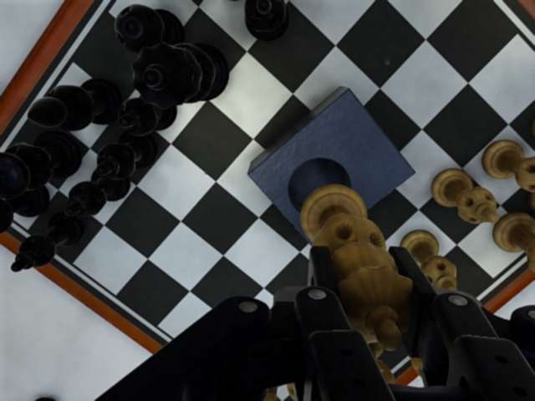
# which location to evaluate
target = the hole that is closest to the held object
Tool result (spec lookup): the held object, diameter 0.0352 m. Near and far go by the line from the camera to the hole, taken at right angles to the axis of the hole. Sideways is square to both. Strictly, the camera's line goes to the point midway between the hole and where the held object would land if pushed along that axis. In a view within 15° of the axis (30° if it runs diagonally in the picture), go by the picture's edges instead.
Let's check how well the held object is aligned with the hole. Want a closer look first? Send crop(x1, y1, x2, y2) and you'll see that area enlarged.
crop(210, 140, 470, 400)
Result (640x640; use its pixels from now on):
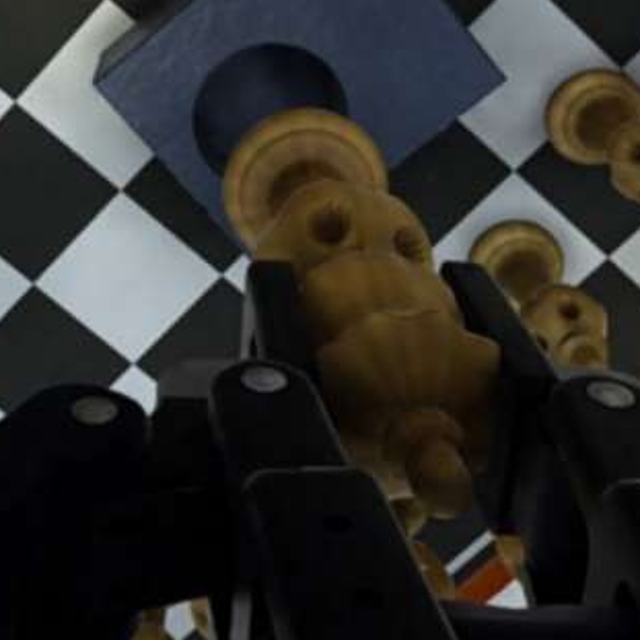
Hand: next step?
Shift the held object 2 mm left and 7 mm towards the camera. Then push it straight in.
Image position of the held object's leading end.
[303, 184]
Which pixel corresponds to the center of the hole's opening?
[270, 120]
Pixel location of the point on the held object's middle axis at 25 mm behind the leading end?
[317, 223]
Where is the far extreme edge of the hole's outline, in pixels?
[296, 189]
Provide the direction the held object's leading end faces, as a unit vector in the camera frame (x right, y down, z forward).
[0.03, -0.26, 0.96]
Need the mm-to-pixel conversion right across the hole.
4.1
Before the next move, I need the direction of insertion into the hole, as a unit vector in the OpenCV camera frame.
[0.02, -0.28, 0.96]
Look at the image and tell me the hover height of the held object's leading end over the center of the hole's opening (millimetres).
33
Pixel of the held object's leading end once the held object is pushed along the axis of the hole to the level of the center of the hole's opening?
[286, 142]
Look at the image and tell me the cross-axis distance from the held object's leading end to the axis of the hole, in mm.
7
